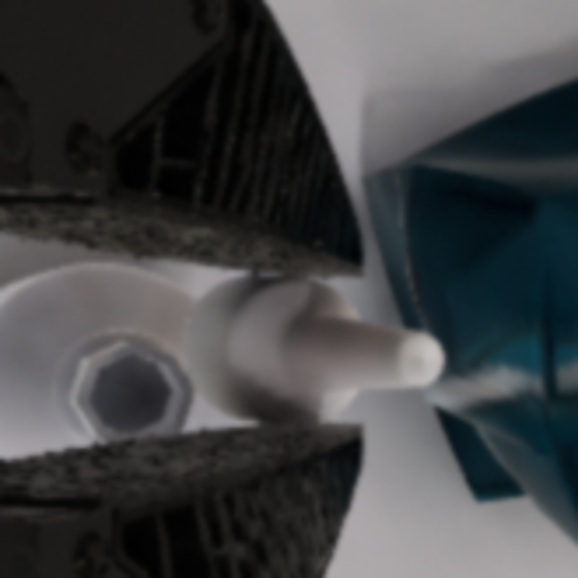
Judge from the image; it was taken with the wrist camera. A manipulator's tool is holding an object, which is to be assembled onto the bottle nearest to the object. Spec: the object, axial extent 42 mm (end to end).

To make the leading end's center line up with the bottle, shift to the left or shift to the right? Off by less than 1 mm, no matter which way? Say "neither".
Left
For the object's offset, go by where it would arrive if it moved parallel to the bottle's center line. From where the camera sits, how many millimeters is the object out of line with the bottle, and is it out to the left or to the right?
12.5 mm, to the right
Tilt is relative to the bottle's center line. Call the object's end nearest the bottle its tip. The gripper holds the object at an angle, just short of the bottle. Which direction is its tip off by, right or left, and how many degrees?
Left, 14.9 degrees
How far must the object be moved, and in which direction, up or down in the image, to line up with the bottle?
6.9 mm down
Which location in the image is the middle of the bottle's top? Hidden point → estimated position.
(136, 397)
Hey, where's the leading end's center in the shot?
(252, 348)
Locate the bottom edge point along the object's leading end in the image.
(255, 421)
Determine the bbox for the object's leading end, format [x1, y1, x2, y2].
[178, 275, 320, 420]
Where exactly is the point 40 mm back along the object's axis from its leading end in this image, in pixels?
(413, 358)
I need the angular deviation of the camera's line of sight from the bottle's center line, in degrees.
7.0 degrees
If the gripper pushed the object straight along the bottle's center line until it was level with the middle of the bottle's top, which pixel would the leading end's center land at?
(231, 345)
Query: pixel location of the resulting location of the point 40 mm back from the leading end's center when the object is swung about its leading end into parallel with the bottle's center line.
(322, 356)
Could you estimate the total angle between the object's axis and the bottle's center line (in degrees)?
14.9 degrees
